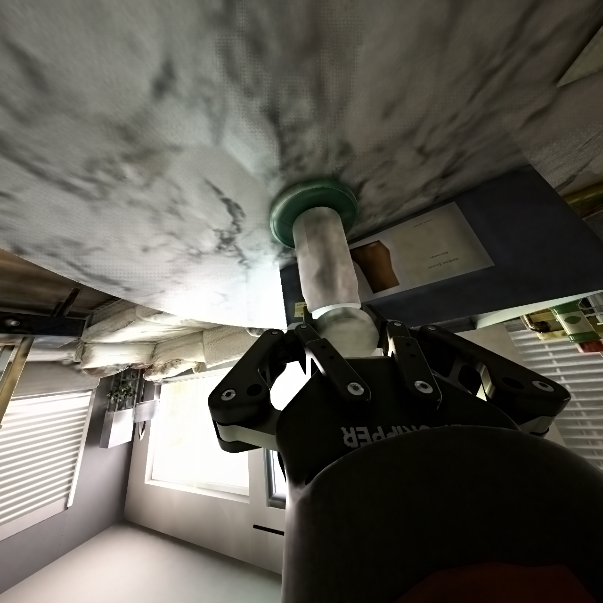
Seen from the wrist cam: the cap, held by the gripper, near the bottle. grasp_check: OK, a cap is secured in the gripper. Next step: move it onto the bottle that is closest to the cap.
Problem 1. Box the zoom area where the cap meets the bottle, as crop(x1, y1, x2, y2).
crop(280, 290, 390, 400)
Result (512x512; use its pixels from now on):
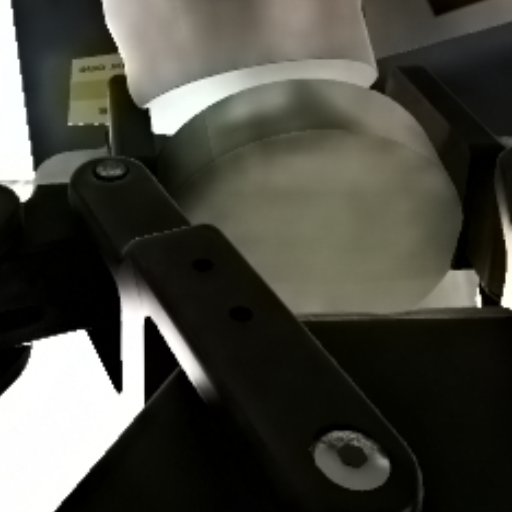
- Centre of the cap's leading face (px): (288, 196)
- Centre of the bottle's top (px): (254, 101)
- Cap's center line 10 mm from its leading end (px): (300, 239)
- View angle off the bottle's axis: 76°
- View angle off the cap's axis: 45°
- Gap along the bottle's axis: 18 mm
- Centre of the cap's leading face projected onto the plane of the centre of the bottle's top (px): (266, 98)
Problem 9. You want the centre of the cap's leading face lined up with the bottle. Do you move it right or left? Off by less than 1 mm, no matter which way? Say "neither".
Left
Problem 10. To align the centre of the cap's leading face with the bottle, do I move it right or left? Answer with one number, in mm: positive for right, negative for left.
-2
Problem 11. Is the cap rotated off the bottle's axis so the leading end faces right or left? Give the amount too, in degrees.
3° left
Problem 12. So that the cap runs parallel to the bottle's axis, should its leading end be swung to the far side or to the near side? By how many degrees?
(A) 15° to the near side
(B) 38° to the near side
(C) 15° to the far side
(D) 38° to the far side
B
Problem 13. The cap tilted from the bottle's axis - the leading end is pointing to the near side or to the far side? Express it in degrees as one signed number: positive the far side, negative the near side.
38
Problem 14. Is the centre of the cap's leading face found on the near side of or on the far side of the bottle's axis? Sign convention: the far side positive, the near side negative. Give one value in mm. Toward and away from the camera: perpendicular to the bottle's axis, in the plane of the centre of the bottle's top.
0
